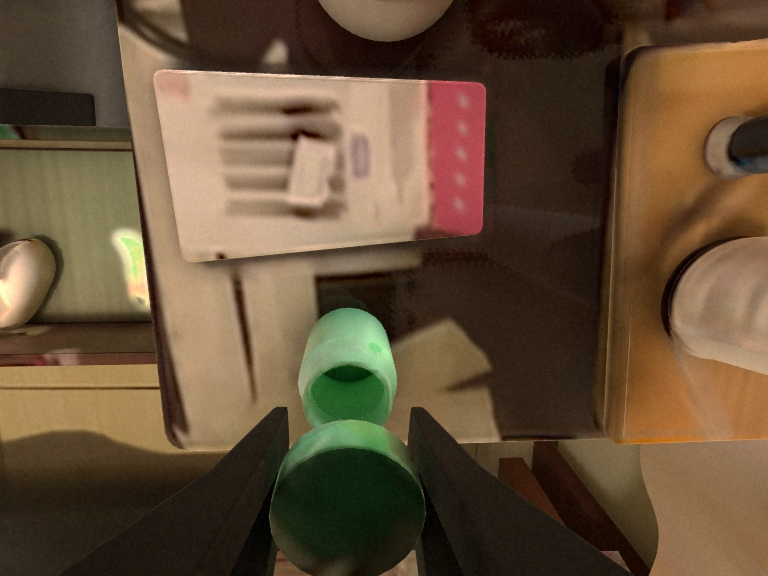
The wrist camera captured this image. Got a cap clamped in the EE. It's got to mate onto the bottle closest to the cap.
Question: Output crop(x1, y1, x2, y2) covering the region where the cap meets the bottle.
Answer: crop(180, 290, 460, 570)
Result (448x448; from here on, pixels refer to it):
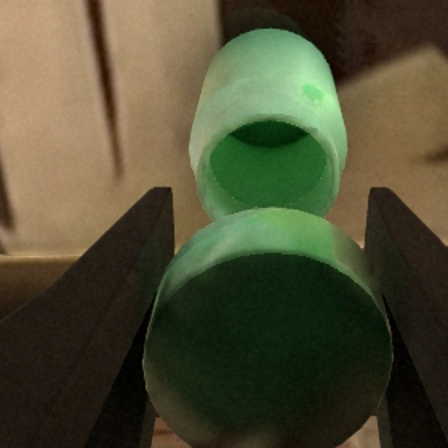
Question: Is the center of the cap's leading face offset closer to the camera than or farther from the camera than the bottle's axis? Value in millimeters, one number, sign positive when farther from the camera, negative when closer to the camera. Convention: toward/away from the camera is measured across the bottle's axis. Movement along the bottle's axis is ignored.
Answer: +2
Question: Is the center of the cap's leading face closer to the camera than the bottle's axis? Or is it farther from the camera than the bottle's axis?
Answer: farther
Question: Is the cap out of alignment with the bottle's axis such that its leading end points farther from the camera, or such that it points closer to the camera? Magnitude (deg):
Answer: 0°
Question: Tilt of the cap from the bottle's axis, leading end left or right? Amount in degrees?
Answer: 0°
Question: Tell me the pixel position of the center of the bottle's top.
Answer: (268, 181)
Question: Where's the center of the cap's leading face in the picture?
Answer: (269, 307)
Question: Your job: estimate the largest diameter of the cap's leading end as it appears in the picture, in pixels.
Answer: 224
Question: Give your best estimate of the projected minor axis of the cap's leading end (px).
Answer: 196
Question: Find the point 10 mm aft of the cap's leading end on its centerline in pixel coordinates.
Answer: (269, 360)
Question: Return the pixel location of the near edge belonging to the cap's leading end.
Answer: (269, 204)
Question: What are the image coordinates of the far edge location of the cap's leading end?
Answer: (269, 404)
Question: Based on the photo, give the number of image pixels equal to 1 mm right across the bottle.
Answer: 5.8
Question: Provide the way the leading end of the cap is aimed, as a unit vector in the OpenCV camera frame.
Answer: [-0.07, -0.22, 0.97]
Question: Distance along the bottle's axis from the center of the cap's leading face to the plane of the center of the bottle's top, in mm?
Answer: 32 mm
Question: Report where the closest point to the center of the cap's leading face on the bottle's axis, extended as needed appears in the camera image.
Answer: (268, 293)
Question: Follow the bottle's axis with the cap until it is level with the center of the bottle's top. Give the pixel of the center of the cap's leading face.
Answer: (269, 192)
